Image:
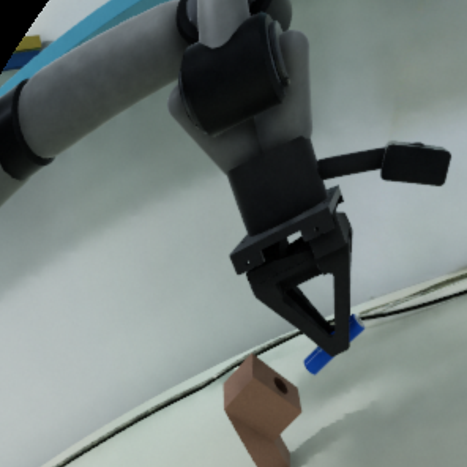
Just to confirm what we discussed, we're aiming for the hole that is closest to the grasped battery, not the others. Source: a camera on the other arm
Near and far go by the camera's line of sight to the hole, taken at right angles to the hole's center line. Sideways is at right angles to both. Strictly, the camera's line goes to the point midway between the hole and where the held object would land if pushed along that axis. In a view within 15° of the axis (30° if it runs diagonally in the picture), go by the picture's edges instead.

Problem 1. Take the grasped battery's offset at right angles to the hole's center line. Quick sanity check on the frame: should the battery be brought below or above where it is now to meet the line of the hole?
Above
